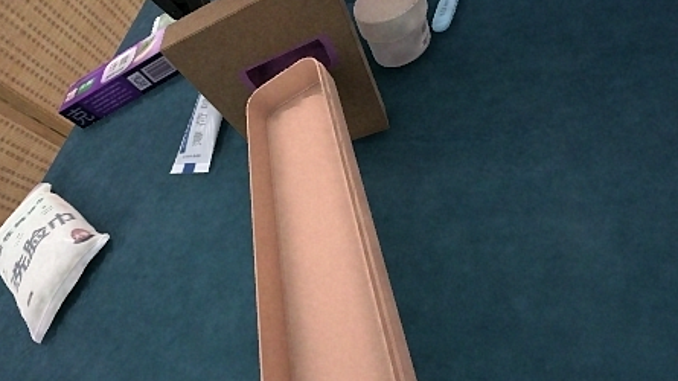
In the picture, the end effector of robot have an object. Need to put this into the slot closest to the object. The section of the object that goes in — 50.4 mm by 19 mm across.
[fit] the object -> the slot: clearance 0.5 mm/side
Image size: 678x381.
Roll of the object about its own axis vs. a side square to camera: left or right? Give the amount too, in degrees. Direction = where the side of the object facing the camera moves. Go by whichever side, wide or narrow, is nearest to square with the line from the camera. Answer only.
Left, 29°
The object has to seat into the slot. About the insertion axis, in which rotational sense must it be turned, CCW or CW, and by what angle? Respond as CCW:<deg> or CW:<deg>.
CW:8
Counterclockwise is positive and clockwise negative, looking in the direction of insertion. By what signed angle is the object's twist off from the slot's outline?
+8°
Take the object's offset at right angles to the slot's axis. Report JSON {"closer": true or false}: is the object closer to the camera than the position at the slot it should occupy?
{"closer": true}
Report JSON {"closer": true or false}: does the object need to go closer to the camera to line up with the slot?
{"closer": false}
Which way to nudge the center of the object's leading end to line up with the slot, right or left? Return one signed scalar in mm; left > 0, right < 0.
0
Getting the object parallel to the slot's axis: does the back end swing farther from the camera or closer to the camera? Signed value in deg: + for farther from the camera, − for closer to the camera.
+2
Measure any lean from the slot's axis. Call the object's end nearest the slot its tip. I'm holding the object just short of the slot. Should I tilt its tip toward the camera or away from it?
Toward the camera.
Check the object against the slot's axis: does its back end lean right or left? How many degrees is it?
Right, 5°
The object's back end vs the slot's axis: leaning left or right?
Right
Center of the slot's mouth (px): (288, 68)
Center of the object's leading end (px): (287, 83)
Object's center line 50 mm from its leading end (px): (298, 149)
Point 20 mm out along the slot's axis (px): (288, 91)
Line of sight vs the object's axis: 39°
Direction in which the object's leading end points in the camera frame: [-0.14, -0.83, 0.54]
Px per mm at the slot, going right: 1.6
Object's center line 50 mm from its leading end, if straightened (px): (289, 152)
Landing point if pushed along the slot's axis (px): (287, 62)
